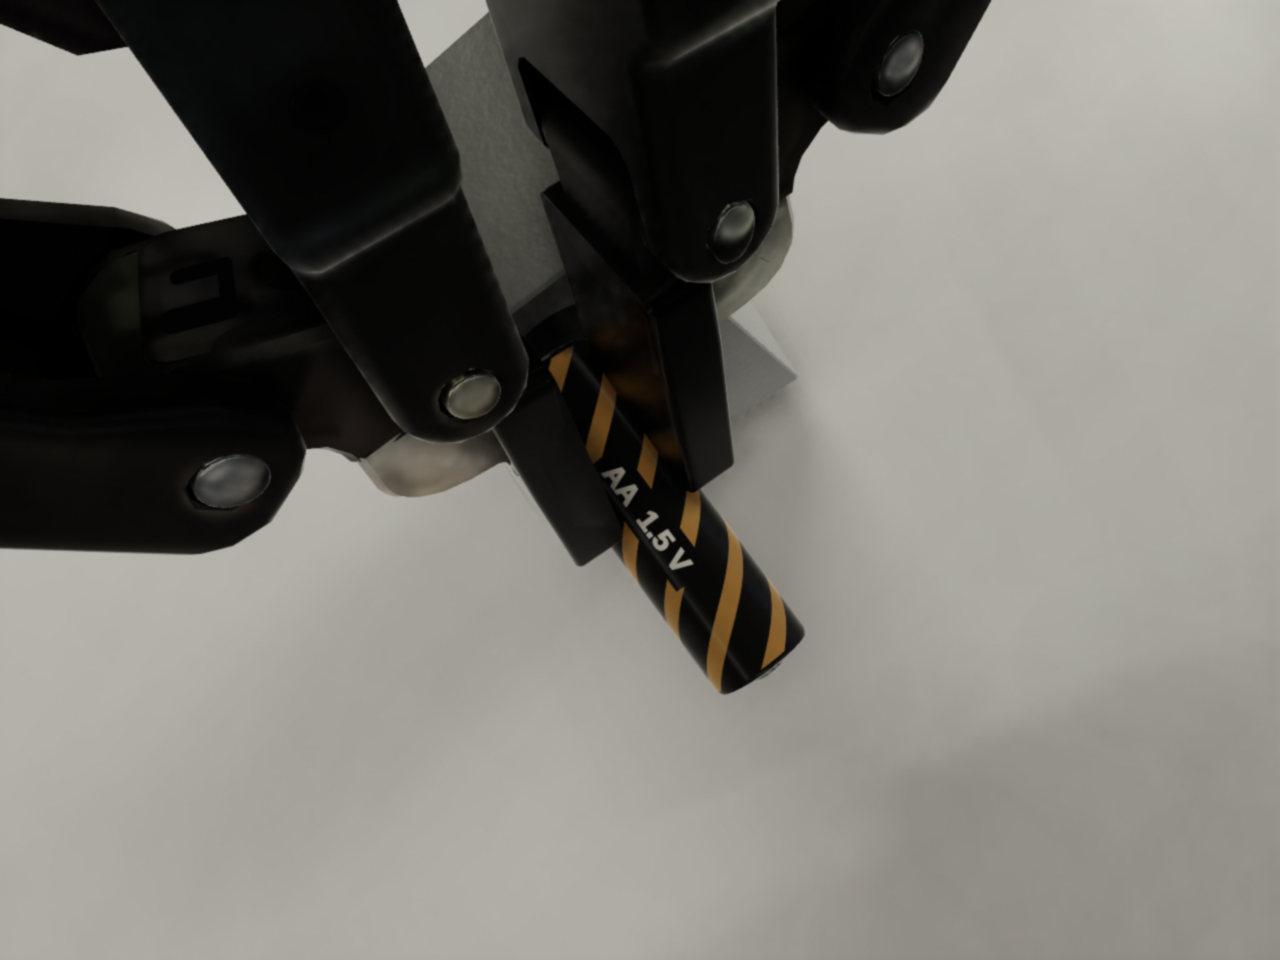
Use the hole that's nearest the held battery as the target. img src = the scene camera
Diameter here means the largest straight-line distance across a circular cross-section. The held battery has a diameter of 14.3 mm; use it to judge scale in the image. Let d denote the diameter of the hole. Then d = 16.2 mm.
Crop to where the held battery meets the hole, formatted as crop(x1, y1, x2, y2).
crop(370, 230, 900, 760)
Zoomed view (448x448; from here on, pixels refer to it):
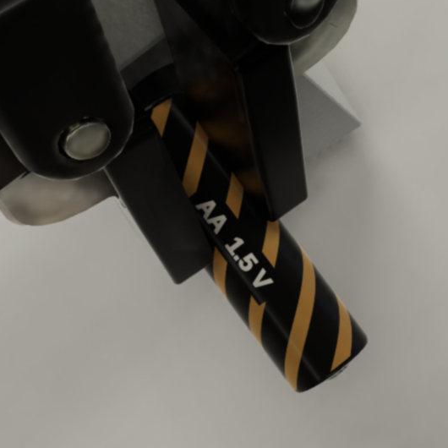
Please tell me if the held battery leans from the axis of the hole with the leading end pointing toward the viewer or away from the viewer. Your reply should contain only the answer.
toward
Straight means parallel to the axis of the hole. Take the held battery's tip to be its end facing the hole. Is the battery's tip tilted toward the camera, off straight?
Yes.
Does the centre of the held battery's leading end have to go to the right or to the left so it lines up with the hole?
right
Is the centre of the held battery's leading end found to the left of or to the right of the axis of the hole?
left
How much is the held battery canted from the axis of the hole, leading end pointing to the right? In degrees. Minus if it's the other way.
-7
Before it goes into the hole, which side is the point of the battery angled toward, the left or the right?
It's angled toward the left.
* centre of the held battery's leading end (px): (148, 117)
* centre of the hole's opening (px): (166, 90)
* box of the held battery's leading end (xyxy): [111, 89, 184, 145]
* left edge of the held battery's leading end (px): (111, 144)
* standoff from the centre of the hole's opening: 3.1 mm
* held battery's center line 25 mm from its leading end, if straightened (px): (222, 252)
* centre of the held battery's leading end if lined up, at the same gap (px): (175, 105)
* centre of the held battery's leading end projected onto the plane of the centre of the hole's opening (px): (139, 101)
